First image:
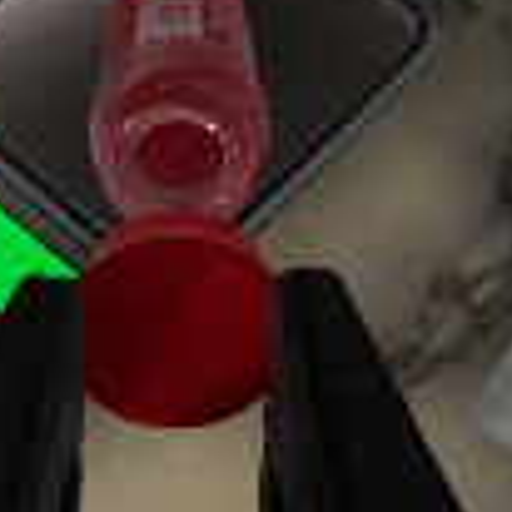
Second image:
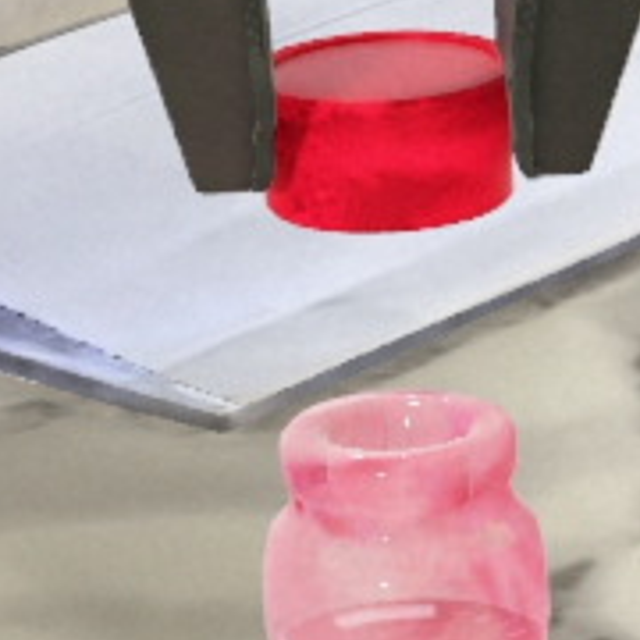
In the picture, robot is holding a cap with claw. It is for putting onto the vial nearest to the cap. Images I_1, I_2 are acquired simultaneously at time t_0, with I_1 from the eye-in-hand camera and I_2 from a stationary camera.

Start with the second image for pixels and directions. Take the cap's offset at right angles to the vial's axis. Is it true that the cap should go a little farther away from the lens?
Yes
